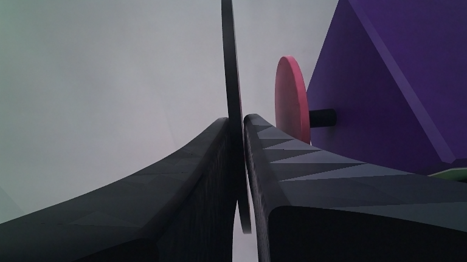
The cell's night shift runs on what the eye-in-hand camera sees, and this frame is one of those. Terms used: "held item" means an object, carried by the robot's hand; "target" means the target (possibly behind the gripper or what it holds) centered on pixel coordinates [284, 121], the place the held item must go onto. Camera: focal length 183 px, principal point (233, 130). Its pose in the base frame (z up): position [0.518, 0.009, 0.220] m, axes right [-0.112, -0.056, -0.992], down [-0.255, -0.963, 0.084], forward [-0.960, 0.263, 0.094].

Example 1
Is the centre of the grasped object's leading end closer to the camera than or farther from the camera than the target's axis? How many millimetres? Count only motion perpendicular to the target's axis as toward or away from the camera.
Unclear from this view: somewhere between 7.0 mm closer and 9.0 mm farther. A closer look or another angle would help.

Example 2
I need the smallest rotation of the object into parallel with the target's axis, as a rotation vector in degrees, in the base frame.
[0, -2, 0]
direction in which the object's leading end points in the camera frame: [0.99, -0.08, -0.06]
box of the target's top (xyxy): [274, 55, 301, 184]
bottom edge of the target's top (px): (288, 181)
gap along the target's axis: 28.6 mm

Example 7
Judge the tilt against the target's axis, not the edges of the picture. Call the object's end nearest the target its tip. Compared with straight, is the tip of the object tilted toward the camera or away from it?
The tip is tilted 2° away from the camera.

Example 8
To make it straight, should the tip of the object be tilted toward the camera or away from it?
The tip should be tilted 2° toward the camera.

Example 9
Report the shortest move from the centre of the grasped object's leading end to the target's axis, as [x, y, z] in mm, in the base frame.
[3.0, -7.7, 0.0]

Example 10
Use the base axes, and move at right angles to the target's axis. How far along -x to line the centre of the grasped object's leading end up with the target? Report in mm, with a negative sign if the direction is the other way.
-3.0
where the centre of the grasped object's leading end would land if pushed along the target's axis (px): (282, 112)

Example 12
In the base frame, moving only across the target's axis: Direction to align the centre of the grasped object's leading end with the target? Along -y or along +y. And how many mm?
7.7 mm -y

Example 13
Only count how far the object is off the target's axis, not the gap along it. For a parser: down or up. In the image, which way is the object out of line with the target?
up

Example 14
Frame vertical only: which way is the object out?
Toward the top
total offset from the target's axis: 8.2 mm
